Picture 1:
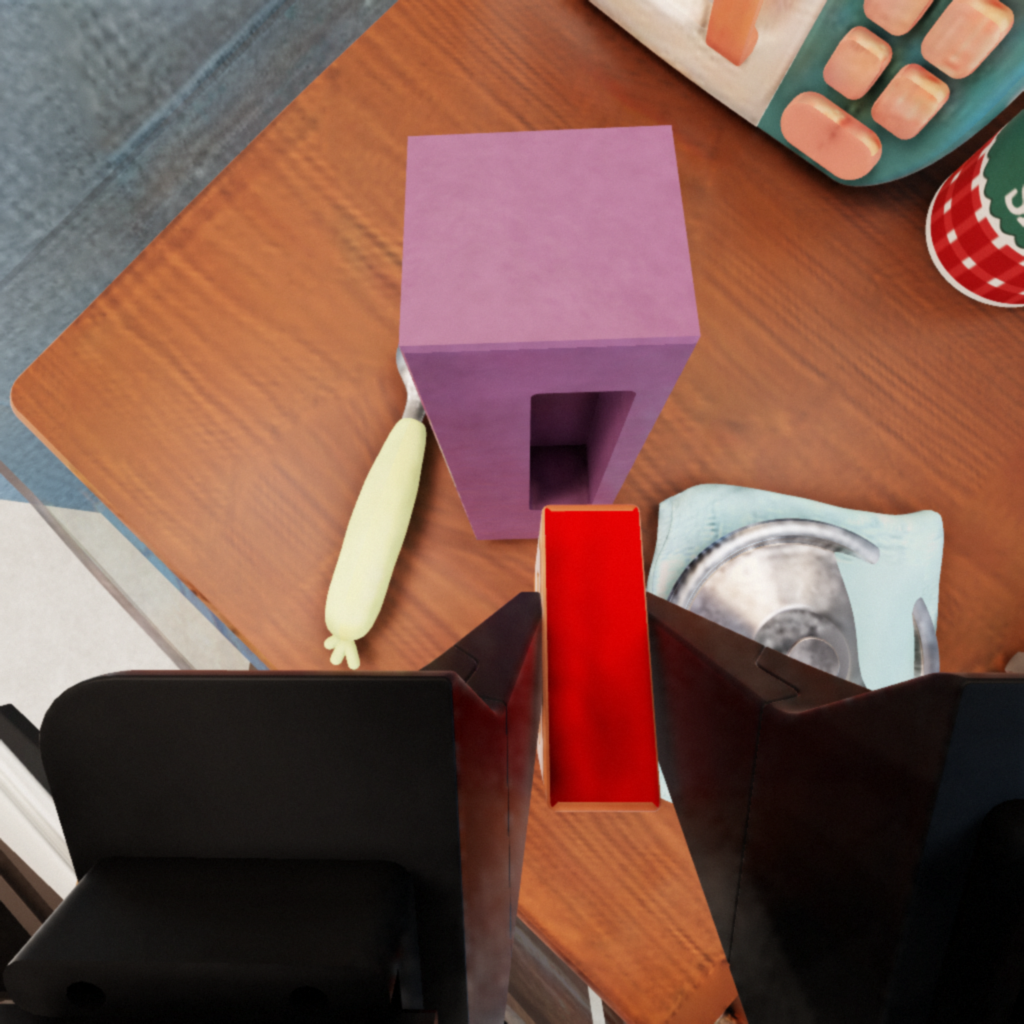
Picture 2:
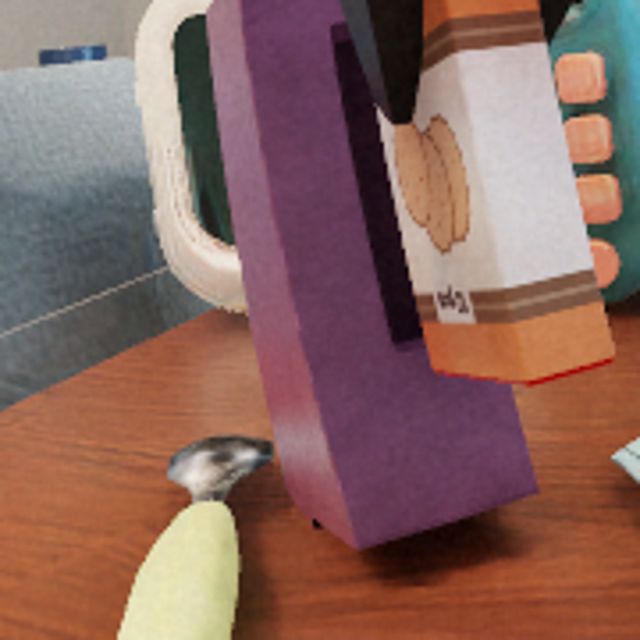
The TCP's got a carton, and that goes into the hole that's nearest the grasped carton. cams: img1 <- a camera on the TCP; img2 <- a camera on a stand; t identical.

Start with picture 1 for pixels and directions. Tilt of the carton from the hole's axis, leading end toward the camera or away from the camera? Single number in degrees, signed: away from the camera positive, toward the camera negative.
1
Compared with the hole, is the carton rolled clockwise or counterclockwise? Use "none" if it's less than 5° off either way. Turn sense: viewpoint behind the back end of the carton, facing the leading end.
none
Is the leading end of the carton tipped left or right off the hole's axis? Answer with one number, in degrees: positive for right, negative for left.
1
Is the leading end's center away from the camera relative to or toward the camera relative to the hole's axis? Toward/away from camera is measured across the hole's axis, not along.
away
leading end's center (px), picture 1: [572, 548]
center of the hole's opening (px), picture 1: [568, 466]
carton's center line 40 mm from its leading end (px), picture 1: [579, 727]
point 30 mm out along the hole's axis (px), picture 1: [575, 591]
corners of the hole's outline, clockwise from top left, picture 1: [530, 393], [637, 390], [590, 508], [529, 510]
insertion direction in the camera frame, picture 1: [-0.02, -0.96, 0.28]
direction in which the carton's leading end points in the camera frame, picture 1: [0.00, -0.96, 0.29]
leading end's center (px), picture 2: [432, 193]
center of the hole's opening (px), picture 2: [397, 182]
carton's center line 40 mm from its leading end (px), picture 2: [505, 169]
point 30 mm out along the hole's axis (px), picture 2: [444, 166]
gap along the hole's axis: 19.1 mm
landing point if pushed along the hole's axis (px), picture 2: [403, 201]
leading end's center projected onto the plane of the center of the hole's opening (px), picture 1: [568, 473]
